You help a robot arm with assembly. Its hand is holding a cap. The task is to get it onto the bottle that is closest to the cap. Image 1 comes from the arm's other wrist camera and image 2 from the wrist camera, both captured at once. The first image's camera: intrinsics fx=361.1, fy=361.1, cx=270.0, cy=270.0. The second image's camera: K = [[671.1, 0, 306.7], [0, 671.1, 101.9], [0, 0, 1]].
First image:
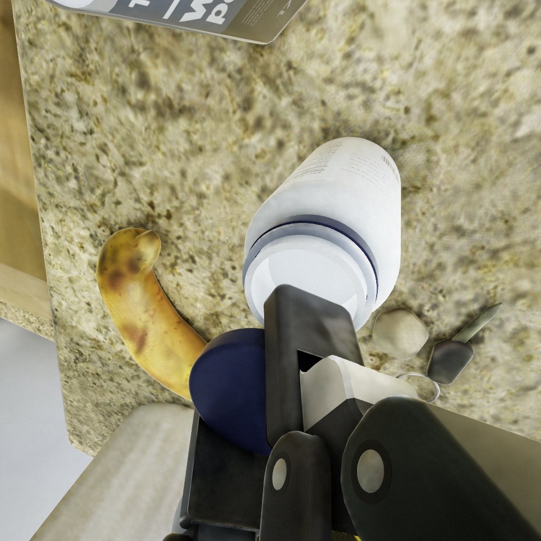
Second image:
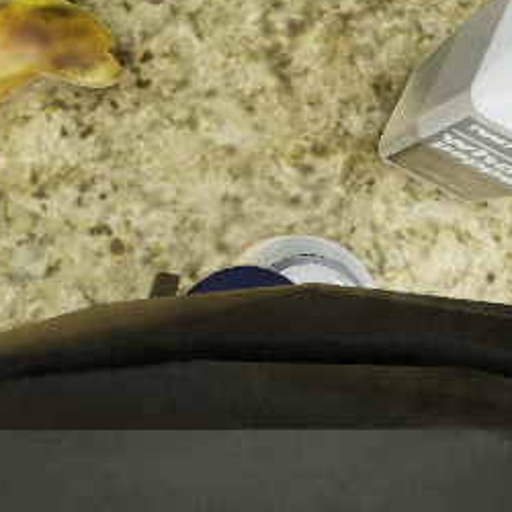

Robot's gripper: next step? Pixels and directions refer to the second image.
Tilt the cap's rear end 2 degrees toward the top of the picture, pivoting on its leading end. Move the cap 18.8 mm right and 1.8 mm toward the top of the picture. Then slide it straight on.
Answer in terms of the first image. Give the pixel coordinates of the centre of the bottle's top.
(301, 298)
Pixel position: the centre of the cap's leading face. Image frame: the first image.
(266, 387)
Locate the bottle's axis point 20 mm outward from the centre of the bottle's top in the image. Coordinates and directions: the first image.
(281, 346)
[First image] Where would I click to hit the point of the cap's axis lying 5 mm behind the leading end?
(261, 402)
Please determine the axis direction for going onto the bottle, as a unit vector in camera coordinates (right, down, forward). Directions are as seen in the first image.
[0.30, -0.48, 0.83]
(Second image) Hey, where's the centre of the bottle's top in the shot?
(310, 326)
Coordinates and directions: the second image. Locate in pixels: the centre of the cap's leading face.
(243, 343)
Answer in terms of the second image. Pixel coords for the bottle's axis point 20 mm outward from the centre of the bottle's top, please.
(320, 336)
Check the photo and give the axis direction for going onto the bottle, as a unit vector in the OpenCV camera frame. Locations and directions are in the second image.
[-0.11, 0.20, 0.97]
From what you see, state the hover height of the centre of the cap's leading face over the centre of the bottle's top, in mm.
16.4 mm
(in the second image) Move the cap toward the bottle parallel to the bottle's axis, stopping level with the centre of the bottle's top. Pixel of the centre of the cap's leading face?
(242, 334)
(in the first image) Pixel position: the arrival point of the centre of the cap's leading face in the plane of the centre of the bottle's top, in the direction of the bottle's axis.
(283, 346)
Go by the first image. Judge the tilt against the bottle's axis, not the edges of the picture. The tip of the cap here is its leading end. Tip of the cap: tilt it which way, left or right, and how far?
2° to the right
